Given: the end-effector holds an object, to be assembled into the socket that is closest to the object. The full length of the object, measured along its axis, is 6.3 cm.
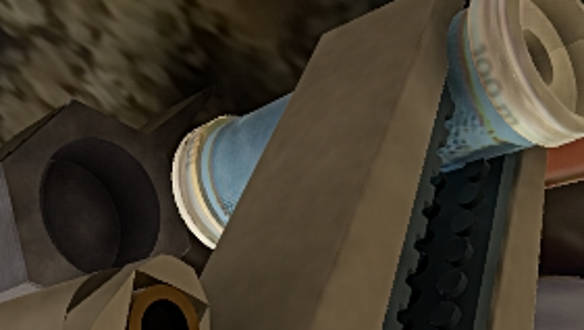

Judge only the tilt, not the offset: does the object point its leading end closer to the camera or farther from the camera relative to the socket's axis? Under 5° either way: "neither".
neither

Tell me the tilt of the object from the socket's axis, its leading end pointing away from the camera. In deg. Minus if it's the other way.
0

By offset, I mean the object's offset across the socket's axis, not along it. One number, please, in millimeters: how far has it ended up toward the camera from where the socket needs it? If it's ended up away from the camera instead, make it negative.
-13.4 mm

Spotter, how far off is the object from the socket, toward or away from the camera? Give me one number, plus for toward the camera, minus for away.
-13.4 mm
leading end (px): (222, 189)
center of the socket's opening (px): (101, 206)
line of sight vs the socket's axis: 36°
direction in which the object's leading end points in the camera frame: [-0.64, 0.34, 0.68]
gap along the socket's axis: 11.8 mm
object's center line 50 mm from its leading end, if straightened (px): (484, 77)
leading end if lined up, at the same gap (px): (145, 185)
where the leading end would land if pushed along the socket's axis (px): (176, 209)
